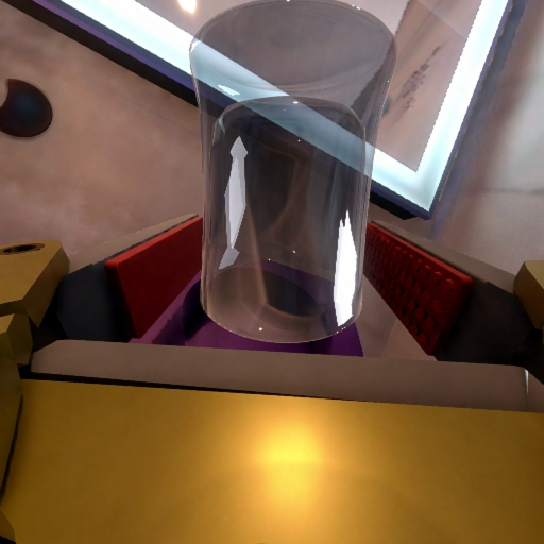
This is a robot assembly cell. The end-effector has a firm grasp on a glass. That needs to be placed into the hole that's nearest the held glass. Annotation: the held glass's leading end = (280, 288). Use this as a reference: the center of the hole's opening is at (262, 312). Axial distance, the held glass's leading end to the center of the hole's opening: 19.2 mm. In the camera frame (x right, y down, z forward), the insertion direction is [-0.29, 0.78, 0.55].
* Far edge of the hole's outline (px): (278, 275)
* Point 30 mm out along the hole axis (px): (279, 268)
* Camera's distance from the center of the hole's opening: 11.7 cm
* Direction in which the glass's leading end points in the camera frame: [-0.03, 0.90, 0.43]
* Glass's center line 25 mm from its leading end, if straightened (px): (298, 245)
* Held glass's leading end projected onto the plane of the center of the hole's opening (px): (269, 314)

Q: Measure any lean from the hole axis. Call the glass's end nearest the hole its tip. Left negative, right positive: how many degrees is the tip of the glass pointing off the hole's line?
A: 17°

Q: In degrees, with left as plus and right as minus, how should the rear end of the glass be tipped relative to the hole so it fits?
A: -17°

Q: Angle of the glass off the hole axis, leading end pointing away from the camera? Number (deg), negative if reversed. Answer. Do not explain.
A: -6
